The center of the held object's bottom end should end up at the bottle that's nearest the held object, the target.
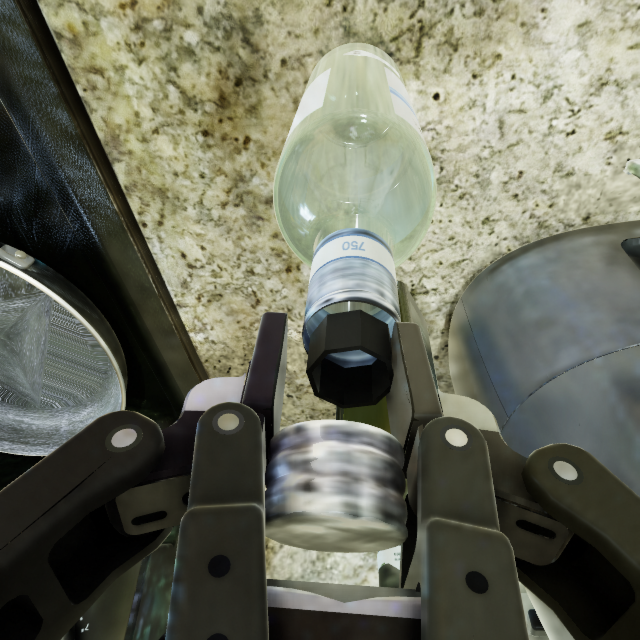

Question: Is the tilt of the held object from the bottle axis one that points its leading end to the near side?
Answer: Yes
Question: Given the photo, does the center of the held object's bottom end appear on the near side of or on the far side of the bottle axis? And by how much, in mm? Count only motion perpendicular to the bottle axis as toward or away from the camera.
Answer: Near side, 3.1 mm
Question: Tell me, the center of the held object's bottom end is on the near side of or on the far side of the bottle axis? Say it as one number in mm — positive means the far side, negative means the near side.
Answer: -3.1
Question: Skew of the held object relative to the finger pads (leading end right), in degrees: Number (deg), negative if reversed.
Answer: 0
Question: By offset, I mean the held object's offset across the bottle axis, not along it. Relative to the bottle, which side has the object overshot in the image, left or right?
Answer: Left
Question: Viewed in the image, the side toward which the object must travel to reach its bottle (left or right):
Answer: Right
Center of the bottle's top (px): (351, 378)
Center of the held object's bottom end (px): (336, 448)
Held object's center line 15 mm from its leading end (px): (333, 519)
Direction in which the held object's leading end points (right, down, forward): [0.06, -0.79, 0.62]
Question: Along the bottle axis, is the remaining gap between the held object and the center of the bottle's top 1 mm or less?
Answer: No
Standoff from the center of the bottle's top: 24.5 mm
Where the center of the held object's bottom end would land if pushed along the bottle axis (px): (339, 370)
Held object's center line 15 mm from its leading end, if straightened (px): (333, 512)
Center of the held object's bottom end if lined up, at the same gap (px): (350, 457)
